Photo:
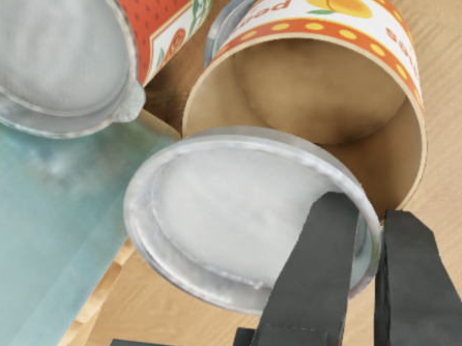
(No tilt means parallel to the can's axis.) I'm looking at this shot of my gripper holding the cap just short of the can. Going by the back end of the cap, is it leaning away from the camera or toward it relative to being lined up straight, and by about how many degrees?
Away from the camera, 9°
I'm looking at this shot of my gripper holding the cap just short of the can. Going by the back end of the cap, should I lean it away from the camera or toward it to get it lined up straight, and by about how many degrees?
Toward the camera, 9°
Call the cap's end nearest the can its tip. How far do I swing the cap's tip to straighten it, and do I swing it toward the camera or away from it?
9°, away from the camera
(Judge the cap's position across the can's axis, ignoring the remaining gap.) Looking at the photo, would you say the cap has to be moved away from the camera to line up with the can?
No
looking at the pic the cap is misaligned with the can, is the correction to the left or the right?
to the right
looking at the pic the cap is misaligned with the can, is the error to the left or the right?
to the left
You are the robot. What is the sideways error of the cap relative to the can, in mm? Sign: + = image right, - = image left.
-6.2 mm
